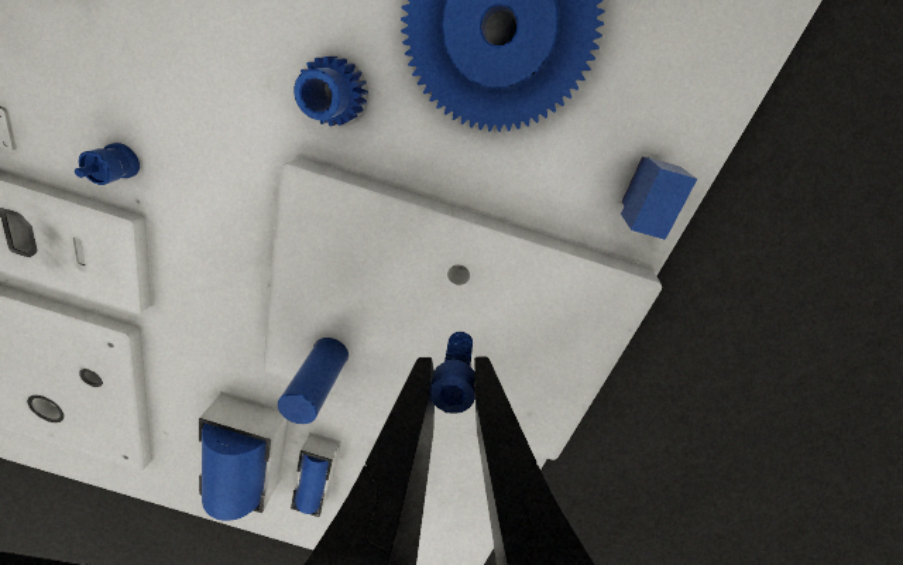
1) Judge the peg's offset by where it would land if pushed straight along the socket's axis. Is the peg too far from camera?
Yes

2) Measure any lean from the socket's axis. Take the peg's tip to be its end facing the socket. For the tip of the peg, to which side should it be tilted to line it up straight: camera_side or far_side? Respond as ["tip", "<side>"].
["tip", "camera_side"]

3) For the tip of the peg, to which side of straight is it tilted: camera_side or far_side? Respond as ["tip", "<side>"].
["tip", "far_side"]

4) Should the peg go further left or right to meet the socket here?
left

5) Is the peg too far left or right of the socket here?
right

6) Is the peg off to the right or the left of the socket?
It's off to the right.
